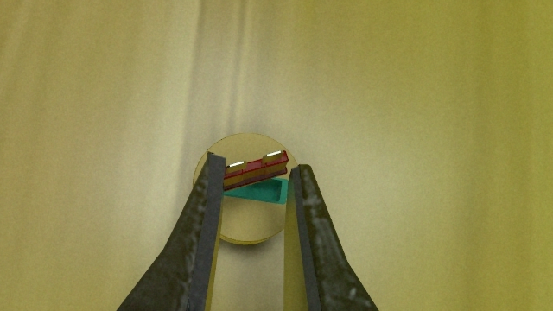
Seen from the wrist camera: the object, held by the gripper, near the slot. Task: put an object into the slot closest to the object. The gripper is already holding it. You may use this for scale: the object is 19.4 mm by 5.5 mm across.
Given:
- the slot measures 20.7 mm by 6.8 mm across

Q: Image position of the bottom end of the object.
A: [250, 174]
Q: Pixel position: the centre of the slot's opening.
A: [248, 186]
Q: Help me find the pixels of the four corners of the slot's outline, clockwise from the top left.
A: [217, 170], [282, 180], [279, 201], [213, 191]
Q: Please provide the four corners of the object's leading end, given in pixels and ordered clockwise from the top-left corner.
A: [213, 174], [281, 155], [287, 174], [219, 193]
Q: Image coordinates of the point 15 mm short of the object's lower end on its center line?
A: [254, 162]
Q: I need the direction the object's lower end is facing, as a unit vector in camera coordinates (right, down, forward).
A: [-0.10, 0.23, 0.97]
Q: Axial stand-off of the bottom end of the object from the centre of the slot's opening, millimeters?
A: Unclear when looking along the axis: about 8 to 27 mm. A side view would settle it.
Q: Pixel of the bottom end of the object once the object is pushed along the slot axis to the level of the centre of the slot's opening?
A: [246, 186]
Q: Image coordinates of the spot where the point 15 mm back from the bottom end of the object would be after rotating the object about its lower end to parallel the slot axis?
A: [254, 164]
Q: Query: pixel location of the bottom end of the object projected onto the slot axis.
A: [252, 174]
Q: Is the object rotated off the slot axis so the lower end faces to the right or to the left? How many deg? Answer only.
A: 0°
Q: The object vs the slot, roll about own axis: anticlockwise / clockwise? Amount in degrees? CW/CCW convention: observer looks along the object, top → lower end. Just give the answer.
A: anticlockwise, 25°
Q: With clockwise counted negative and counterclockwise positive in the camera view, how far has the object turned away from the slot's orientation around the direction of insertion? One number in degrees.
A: +25°
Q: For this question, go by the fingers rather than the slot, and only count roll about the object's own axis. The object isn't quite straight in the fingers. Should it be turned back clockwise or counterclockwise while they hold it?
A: It should be turned back clockwise, 21 degrees.
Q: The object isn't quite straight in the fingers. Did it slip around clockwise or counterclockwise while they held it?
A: It slipped around counterclockwise, 21 degrees.
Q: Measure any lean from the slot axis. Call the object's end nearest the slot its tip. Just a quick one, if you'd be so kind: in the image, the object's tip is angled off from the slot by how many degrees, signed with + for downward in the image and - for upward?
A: +2°
